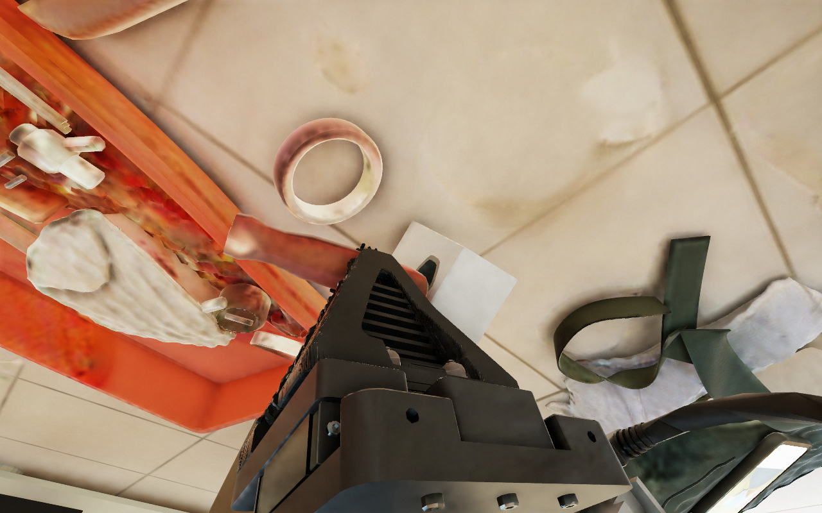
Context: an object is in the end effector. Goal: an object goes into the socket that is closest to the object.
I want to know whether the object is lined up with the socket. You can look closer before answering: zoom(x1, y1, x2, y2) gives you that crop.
zoom(250, 150, 490, 390)
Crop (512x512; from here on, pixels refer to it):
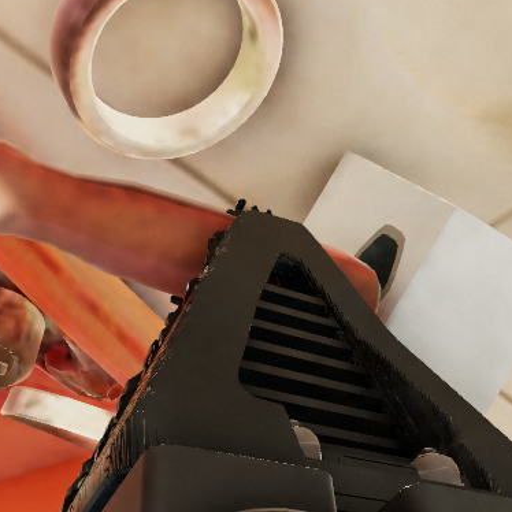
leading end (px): [370, 304]
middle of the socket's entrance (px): [369, 273]
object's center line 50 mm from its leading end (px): [150, 236]
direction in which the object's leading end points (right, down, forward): [0.87, 0.31, 0.39]
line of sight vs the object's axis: 63°
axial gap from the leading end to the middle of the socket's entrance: 1.3 mm
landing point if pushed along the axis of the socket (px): [375, 307]

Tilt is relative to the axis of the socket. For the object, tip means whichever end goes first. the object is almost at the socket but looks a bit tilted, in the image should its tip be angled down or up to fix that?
its tip should be angled down.

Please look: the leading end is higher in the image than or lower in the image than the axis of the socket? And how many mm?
lower, 6.2 mm

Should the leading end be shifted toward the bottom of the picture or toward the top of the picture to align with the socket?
up

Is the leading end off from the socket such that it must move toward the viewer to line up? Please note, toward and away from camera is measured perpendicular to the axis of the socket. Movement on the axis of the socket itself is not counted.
no
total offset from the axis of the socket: 12.5 mm
